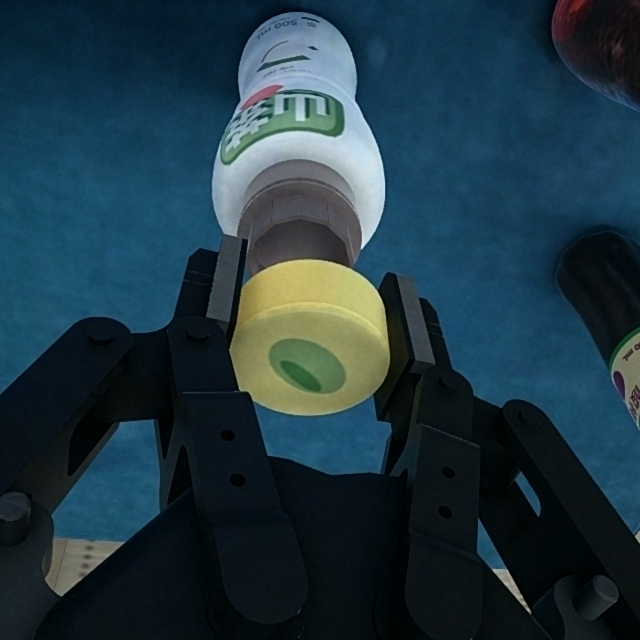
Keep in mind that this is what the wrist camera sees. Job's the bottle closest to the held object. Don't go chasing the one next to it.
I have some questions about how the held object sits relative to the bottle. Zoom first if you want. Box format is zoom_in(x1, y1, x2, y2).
zoom_in(130, 100, 430, 400)
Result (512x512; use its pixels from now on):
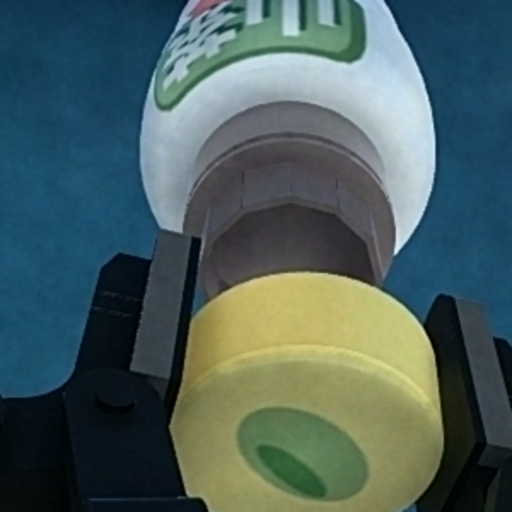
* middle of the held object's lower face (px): (305, 369)
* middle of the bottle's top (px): (289, 280)
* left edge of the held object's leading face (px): (175, 369)
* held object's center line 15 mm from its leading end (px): (303, 441)
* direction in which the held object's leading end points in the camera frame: [0.00, -0.69, 0.72]
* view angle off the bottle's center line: 31°
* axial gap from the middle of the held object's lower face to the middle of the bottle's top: 36.7 mm
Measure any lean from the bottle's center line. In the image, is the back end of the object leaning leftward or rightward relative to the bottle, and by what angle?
Leftward, 2°
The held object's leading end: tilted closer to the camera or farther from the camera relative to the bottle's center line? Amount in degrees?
closer, 8°
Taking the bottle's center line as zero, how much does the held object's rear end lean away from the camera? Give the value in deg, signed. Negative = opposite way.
8
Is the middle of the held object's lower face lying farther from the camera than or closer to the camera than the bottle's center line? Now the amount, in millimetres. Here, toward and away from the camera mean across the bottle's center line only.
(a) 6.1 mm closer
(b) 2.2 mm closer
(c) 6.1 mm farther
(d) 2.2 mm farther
a
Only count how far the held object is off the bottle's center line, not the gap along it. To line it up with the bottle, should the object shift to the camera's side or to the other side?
the other side
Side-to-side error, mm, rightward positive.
2.3 mm
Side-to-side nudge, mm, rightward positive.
-2.3 mm
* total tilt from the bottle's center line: 8°
